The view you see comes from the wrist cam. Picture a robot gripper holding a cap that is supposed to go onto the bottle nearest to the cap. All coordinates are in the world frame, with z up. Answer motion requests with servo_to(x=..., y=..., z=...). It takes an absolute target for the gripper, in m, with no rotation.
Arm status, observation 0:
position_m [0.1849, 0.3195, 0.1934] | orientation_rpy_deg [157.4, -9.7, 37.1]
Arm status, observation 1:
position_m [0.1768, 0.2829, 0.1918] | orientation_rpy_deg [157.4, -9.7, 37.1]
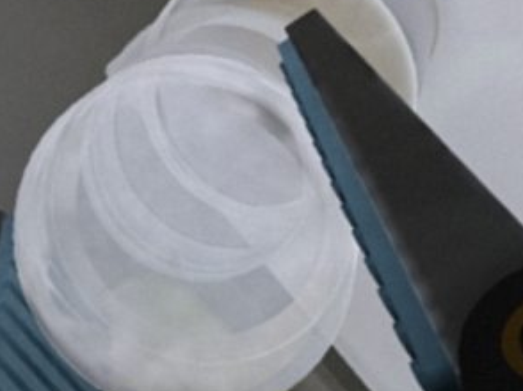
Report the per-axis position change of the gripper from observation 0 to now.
[-0.0081, -0.0366, -0.0016]
